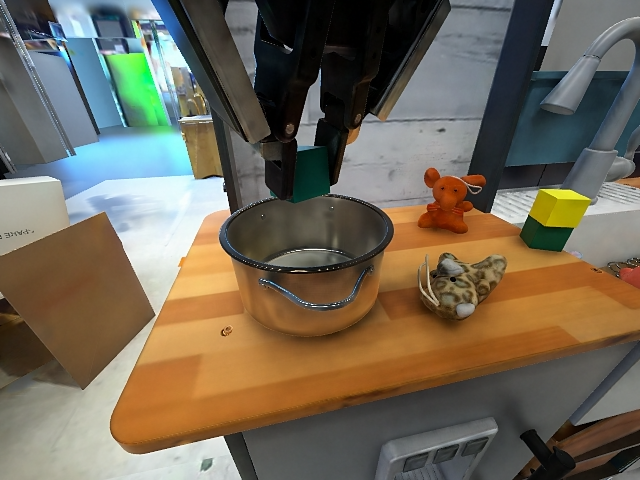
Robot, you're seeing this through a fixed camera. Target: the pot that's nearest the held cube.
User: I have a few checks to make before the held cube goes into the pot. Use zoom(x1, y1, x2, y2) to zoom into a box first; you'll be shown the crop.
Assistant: zoom(90, 70, 460, 440)
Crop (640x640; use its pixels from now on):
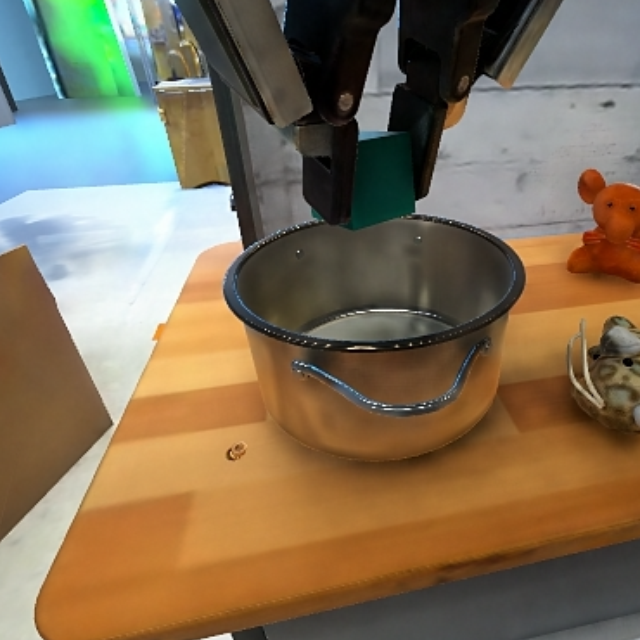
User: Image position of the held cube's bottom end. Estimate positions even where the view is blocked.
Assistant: [363, 215]
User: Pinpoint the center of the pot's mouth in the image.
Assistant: [375, 260]
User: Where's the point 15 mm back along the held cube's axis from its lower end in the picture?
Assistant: [358, 176]
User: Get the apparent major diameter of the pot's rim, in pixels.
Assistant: 279 px
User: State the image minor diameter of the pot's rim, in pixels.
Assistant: 124 px
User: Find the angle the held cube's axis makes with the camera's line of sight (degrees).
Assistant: 75 deg
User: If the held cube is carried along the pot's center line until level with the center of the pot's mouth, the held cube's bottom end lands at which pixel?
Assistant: [366, 275]
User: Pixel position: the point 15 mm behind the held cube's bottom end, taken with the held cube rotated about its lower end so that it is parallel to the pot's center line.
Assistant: [360, 176]
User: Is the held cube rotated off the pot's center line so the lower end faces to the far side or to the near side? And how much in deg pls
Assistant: Near side, 4 deg
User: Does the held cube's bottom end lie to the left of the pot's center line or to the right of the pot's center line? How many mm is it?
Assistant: Left, 4.2 mm
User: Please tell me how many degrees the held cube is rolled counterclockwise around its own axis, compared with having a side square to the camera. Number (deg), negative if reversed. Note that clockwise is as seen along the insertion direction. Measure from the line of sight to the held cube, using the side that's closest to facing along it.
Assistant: 33
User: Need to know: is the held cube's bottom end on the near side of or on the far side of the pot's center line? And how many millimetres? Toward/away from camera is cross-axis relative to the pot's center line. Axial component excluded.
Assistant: Near side, 13.8 mm
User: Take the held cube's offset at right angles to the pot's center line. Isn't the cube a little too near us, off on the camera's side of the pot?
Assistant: Yes
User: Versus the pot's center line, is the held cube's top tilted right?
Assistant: No
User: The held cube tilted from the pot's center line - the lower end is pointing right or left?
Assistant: Right
